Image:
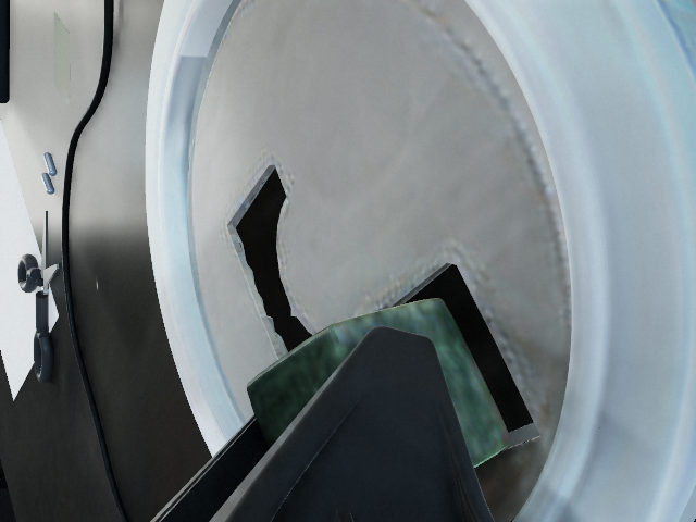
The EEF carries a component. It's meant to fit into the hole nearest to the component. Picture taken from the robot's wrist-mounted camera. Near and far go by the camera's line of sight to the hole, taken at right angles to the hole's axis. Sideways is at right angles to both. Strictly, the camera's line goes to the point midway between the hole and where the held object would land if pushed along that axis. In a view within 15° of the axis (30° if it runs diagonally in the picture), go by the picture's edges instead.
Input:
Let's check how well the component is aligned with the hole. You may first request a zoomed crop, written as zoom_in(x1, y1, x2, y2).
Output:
zoom_in(250, 122, 650, 522)
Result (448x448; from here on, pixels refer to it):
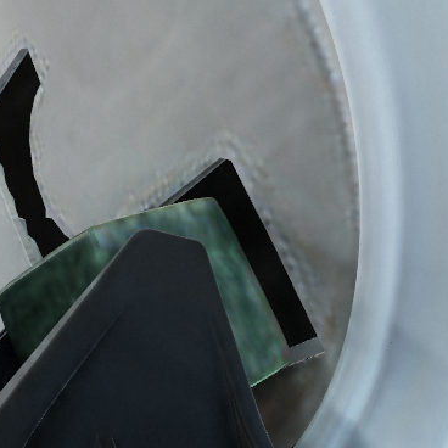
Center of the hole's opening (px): (207, 286)
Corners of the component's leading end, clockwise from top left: (113, 256), (217, 191), (300, 359), (176, 403)
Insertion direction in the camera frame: [0.78, -0.16, 0.60]
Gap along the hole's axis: 2 mm
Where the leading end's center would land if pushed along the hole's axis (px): (204, 299)
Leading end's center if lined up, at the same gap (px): (199, 289)
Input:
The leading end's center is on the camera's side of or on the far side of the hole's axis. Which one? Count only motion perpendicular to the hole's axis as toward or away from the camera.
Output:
Far side
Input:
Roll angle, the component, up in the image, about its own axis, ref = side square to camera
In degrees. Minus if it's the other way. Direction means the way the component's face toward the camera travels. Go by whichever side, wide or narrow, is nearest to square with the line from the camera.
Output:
3
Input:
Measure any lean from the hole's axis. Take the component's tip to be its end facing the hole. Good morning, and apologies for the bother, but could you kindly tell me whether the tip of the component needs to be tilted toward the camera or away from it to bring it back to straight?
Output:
Toward
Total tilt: 7°
